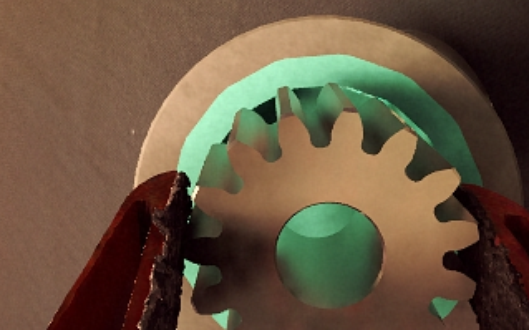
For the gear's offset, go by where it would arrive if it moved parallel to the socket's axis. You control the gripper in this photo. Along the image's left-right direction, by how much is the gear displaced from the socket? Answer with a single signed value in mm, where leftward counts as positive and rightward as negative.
+2.3 mm

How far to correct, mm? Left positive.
-2.3 mm

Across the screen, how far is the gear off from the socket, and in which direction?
2.3 mm to the left

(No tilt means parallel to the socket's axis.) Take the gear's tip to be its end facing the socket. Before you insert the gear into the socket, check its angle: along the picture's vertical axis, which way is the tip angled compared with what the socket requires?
Up

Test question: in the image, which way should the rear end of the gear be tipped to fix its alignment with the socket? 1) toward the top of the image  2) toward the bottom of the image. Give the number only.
1

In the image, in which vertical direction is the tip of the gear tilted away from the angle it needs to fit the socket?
Up

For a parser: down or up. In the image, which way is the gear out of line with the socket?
up
